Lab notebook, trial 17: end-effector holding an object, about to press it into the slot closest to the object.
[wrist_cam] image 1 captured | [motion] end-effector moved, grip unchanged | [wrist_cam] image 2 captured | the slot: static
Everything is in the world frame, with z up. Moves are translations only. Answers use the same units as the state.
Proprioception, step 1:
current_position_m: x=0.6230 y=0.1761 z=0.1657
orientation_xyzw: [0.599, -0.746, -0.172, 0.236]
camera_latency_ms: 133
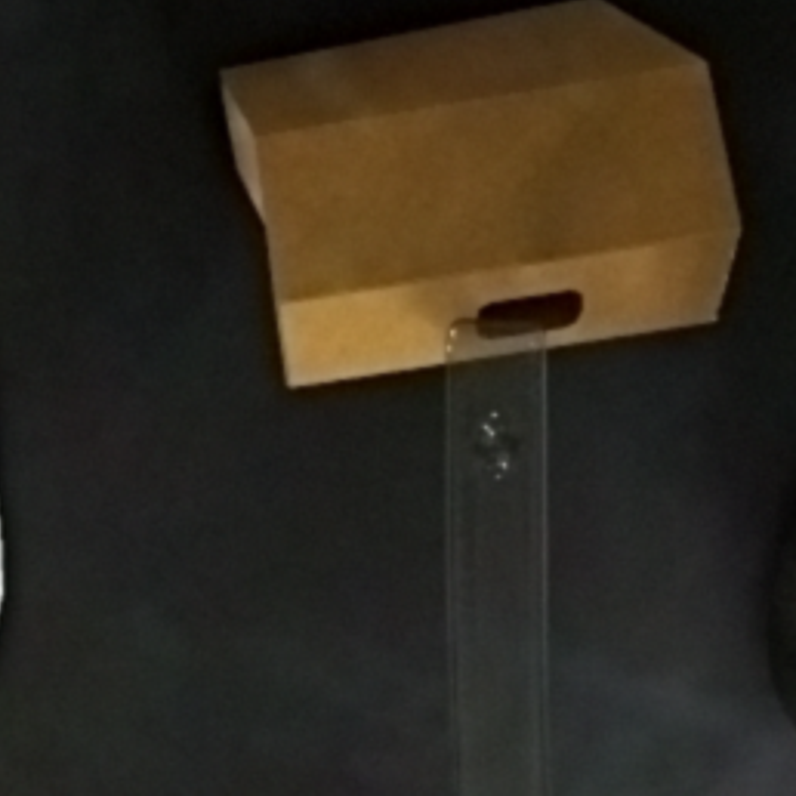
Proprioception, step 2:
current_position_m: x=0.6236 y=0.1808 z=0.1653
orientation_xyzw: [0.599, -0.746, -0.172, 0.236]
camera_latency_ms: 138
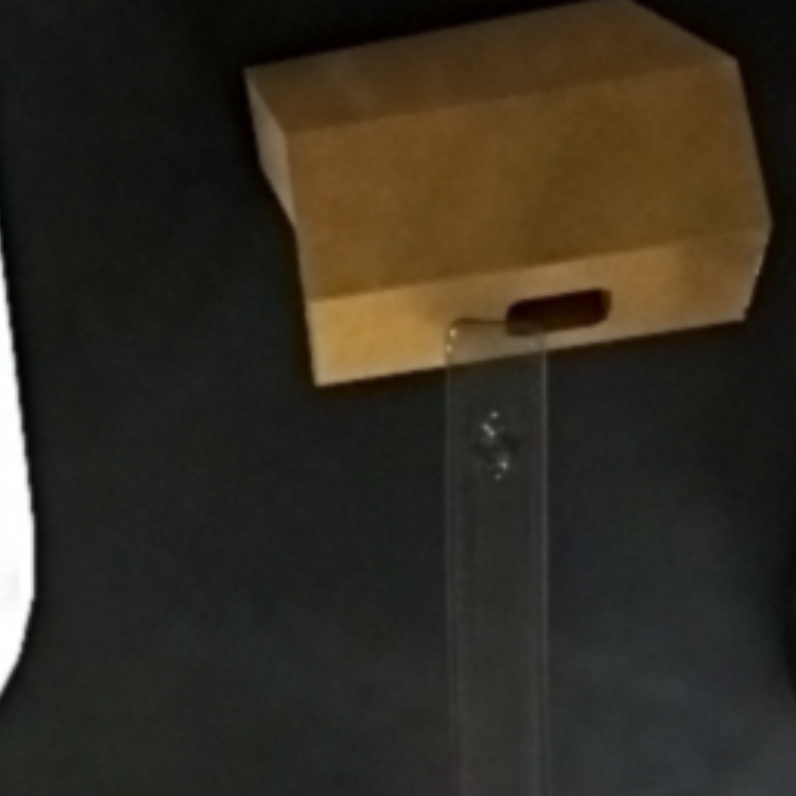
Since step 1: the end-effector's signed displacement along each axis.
x=0.0006 y=0.0047 z=-0.0004
